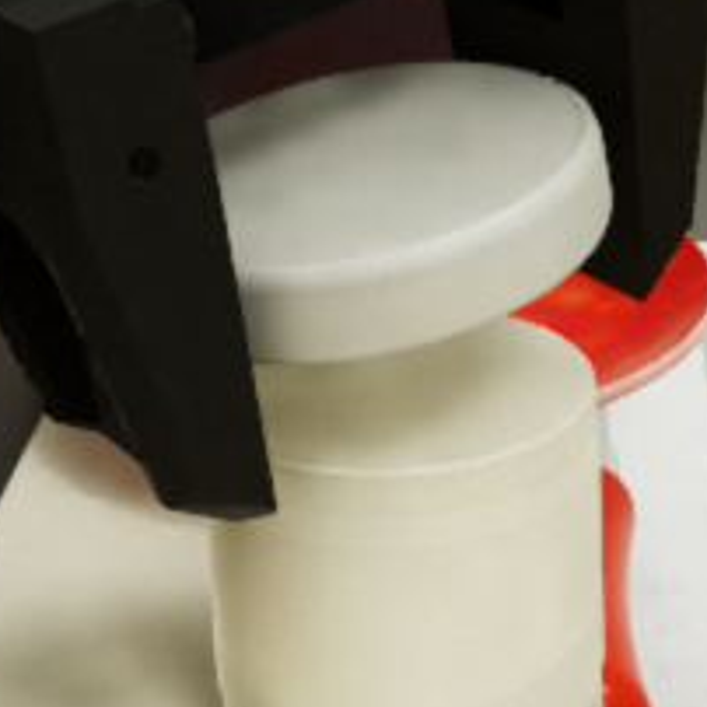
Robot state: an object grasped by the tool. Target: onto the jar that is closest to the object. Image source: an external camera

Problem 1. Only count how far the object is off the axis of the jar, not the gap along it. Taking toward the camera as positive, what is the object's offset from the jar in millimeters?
8 mm
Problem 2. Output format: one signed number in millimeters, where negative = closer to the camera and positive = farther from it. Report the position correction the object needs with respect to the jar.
8
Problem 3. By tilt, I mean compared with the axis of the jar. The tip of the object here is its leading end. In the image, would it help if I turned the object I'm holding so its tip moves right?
No
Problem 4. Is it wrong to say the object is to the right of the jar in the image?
Yes
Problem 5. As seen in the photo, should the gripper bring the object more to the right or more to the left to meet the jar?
It should bring it more to the right.
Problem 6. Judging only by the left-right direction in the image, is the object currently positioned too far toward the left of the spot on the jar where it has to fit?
Yes
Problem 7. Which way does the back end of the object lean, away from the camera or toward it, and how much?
Toward the camera, 5.7 degrees.
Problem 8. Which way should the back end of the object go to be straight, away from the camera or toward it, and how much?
Away from the camera, 5.7 degrees.
